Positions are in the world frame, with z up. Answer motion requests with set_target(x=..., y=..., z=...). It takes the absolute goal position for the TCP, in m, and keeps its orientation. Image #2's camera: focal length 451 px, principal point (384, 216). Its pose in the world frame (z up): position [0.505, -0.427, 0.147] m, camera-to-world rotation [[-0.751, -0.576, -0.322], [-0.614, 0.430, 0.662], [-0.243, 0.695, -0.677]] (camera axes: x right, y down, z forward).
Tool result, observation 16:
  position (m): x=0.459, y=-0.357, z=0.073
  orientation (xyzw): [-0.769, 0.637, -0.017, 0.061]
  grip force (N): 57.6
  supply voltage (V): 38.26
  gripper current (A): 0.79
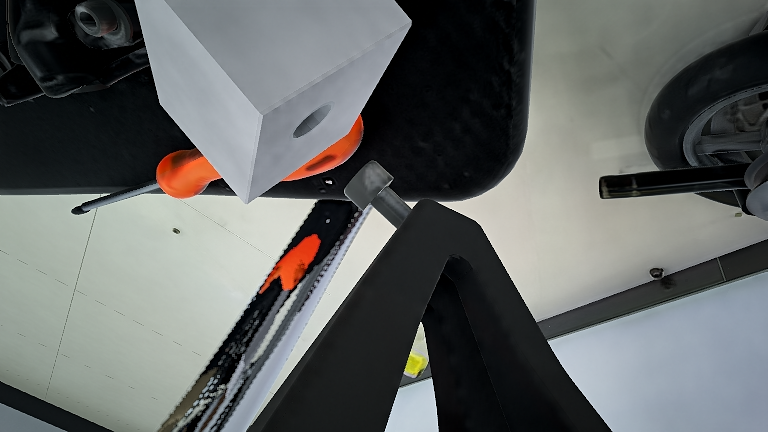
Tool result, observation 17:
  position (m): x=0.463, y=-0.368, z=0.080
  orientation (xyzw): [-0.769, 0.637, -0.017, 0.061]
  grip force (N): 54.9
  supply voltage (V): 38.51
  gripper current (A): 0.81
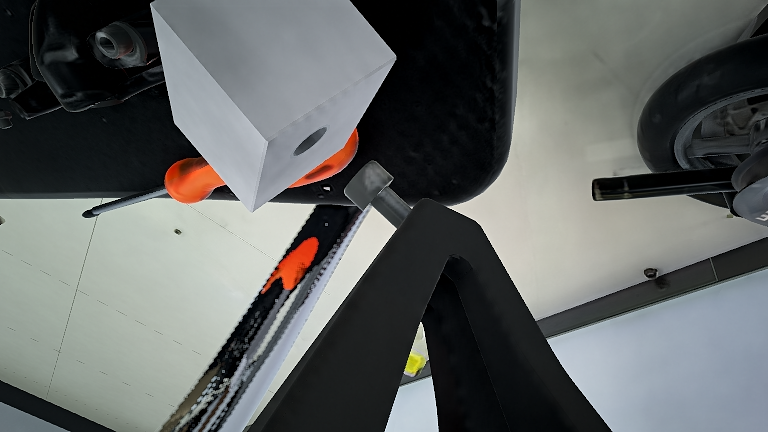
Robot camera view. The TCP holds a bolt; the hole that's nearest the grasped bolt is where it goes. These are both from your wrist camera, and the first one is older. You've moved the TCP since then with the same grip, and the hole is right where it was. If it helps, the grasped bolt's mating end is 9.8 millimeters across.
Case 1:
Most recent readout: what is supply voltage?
38.51 V
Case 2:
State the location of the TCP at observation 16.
x=0.459, y=-0.357, z=0.073
